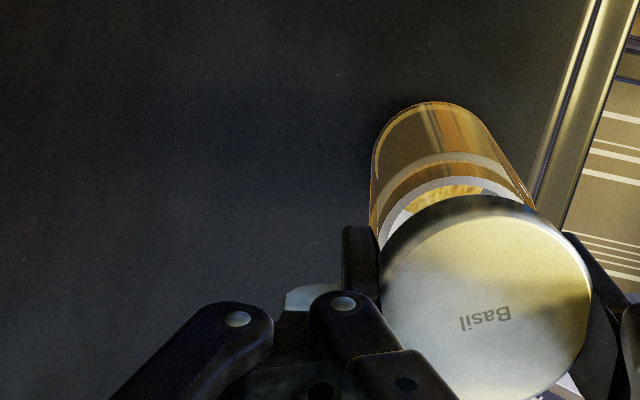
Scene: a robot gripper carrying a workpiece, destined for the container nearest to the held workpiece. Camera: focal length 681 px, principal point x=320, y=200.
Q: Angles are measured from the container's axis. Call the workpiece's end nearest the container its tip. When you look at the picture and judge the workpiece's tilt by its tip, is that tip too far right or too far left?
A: The tip is too far left.

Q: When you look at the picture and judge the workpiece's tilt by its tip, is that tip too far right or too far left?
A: The tip is too far left.

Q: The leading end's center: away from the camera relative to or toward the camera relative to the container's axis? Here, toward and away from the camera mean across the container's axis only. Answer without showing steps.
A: Away

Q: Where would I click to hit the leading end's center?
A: x=471, y=290

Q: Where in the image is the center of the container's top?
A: x=453, y=235

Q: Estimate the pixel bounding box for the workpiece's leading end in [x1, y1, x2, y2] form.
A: [370, 193, 573, 379]

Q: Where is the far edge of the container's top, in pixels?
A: x=472, y=306

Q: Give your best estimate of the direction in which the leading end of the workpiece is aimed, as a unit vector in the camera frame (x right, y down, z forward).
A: [0.00, -0.29, 0.96]

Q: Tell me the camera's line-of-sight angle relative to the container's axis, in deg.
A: 22°

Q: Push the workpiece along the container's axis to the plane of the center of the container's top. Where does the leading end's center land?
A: x=457, y=241

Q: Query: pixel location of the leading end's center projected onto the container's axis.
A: x=466, y=284

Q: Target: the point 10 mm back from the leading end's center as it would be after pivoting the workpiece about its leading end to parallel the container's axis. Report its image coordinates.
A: x=477, y=312
